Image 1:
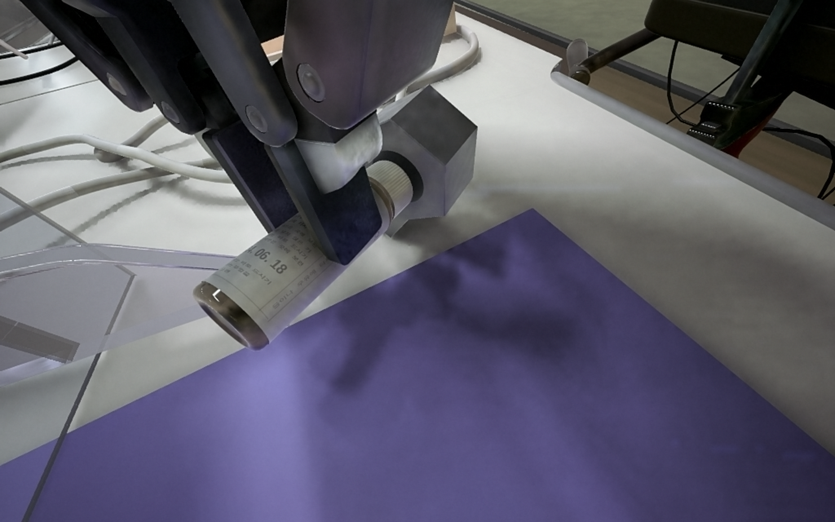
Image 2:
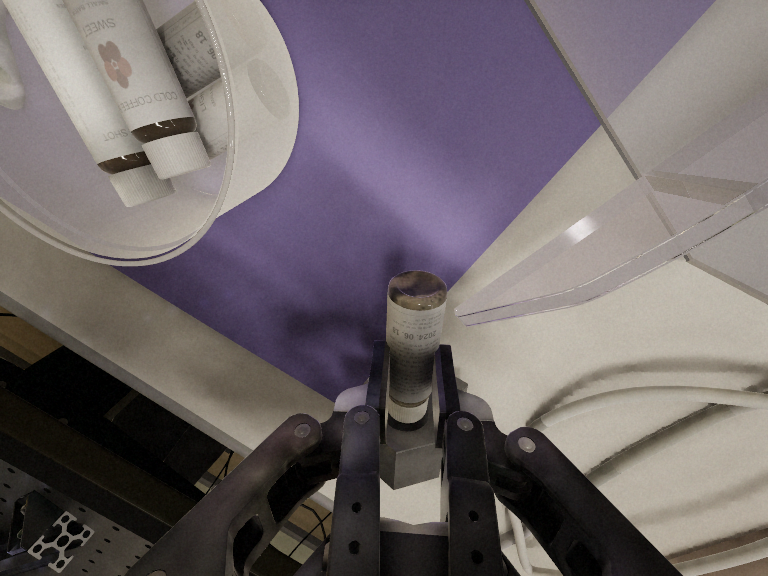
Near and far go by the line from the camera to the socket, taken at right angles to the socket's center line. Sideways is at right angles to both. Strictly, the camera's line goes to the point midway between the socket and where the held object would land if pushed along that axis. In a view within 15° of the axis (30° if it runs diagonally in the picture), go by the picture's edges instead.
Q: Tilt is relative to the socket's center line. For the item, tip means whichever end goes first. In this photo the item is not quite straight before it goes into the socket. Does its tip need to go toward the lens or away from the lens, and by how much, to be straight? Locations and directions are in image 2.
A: Toward the lens, 7°

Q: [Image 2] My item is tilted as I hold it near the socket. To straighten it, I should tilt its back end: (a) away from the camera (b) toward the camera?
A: a
